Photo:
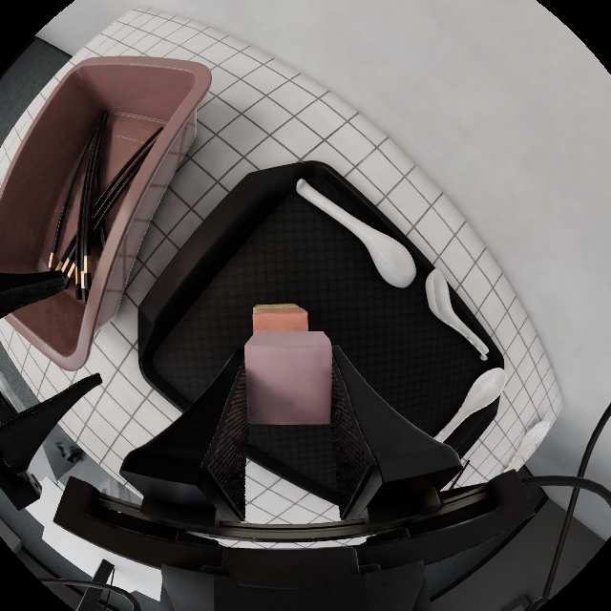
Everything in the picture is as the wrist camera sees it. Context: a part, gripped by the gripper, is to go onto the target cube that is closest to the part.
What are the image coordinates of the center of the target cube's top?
[281, 340]
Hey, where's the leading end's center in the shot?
[289, 363]
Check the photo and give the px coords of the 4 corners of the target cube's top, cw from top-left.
[252, 313], [308, 311], [309, 365], [255, 367]
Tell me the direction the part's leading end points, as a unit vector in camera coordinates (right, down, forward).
[-0.05, -0.07, 1.00]
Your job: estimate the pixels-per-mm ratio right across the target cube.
1.6
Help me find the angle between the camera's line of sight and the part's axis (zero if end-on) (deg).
16°
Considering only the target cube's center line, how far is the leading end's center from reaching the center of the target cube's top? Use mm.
Hard to tell from nearly end-on: about 24 to 41 mm. A side view would help.
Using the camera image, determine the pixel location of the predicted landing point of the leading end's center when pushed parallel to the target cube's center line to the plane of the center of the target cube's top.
[286, 348]
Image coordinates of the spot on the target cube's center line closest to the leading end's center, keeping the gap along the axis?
[282, 353]
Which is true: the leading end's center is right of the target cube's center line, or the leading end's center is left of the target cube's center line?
Right
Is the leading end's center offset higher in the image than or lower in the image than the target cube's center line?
Lower
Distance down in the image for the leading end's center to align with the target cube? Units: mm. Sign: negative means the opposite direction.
-5
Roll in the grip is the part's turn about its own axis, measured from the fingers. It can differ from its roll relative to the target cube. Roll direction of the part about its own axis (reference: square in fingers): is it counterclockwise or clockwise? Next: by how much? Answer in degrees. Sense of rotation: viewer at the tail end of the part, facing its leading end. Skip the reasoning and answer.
Clockwise, 1°
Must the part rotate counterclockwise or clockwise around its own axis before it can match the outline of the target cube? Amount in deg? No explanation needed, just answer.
Counterclockwise, 2°
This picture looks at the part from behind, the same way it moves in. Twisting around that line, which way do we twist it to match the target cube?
Counterclockwise.
